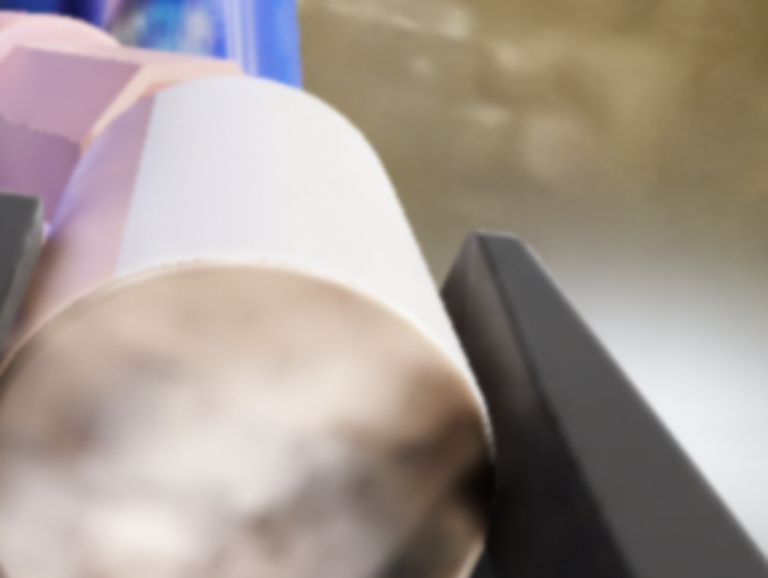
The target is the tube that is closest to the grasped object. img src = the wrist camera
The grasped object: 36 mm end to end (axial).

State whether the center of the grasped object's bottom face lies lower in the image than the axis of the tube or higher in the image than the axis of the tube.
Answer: lower

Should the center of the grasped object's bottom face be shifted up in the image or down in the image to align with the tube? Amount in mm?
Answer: 3 mm up

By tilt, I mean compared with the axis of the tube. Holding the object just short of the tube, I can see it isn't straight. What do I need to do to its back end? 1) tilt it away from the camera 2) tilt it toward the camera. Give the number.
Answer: 1

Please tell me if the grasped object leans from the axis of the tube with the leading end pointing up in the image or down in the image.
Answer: up

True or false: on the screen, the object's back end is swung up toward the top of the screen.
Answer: False

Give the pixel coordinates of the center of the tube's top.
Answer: [190, 181]

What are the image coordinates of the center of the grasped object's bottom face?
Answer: [228, 241]

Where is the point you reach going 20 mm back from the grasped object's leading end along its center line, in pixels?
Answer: [229, 358]

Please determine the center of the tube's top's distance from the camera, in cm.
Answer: 9.4 cm

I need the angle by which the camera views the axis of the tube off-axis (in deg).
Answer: 29

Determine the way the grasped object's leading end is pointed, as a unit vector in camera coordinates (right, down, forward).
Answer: [0.03, -0.42, 0.90]

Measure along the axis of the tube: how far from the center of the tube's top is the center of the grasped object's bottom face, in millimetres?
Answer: 8 mm

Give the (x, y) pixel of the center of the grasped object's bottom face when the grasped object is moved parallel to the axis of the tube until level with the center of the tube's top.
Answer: [180, 221]

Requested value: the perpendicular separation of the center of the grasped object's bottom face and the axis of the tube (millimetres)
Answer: 3
